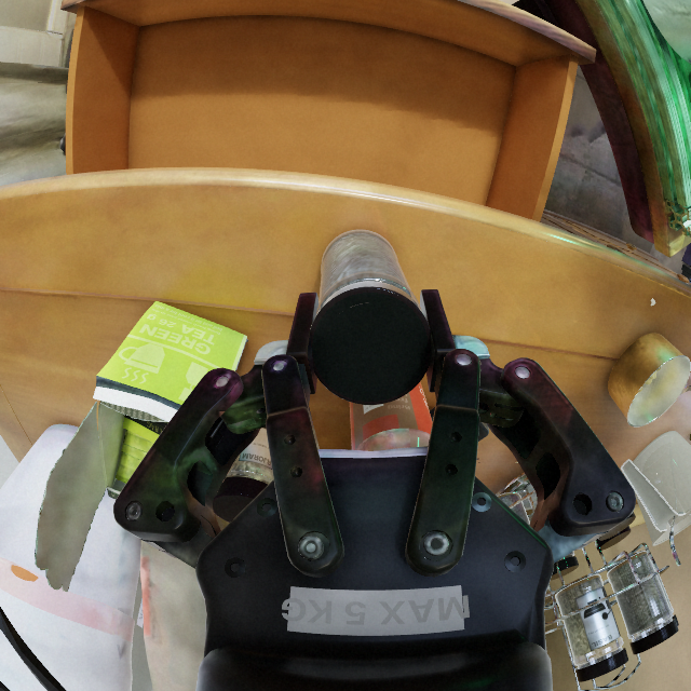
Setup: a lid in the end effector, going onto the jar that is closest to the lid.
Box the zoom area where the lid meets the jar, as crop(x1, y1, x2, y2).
crop(260, 240, 460, 440)
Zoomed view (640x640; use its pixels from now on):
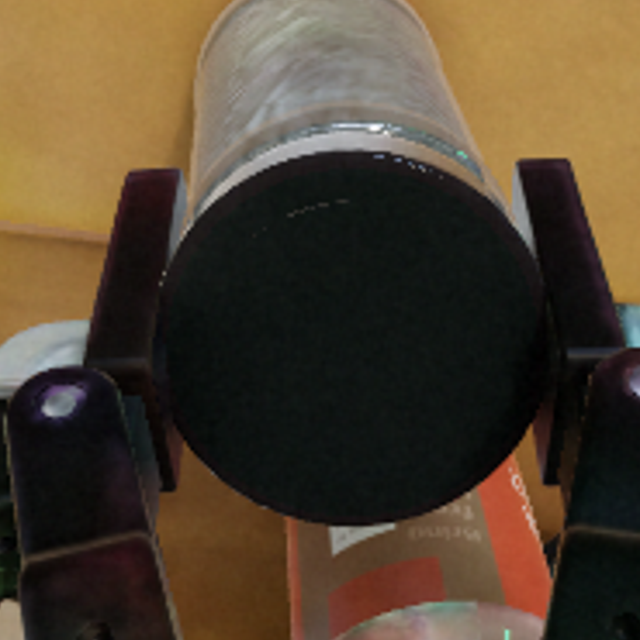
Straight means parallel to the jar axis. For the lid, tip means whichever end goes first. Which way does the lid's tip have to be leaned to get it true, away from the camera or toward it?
Toward
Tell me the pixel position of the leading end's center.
(352, 315)
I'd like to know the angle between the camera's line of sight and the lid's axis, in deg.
18°
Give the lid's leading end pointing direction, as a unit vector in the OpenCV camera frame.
[0.07, -0.33, 0.94]
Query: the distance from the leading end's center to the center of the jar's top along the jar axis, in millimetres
6.5 mm
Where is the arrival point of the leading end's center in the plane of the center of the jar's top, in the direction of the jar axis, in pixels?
(348, 287)
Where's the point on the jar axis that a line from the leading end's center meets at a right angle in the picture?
(356, 315)
